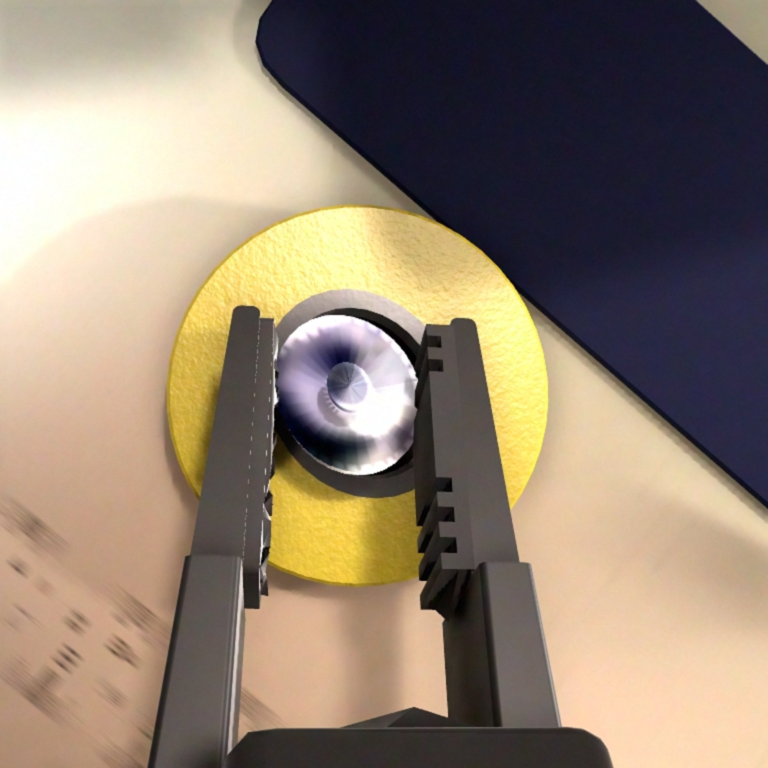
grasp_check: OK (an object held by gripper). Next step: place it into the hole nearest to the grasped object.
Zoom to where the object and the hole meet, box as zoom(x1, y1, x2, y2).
zoom(120, 230, 470, 580)
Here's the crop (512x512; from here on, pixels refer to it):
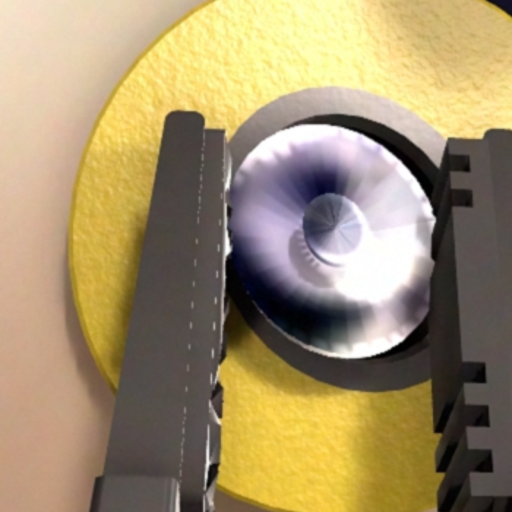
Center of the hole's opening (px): (354, 238)
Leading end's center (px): (333, 250)
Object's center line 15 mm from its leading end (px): (343, 241)
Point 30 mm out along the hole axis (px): (379, 224)
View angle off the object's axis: 5 deg
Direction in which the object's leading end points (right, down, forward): [-0.10, 0.08, 0.99]
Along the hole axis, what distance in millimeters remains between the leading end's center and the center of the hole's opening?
Hard to tell when looking along the axis: about 4 to 19 mm. A side view would settle it.
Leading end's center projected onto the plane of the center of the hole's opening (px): (330, 252)
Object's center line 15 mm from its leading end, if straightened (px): (342, 245)
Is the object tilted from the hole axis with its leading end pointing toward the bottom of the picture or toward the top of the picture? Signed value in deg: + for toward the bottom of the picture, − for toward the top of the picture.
+1
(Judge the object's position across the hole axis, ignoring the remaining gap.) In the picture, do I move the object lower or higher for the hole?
Move it higher in the picture.
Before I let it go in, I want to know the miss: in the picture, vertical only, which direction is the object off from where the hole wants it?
Down
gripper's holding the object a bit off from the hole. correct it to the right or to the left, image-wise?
to the right
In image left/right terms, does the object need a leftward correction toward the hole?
No
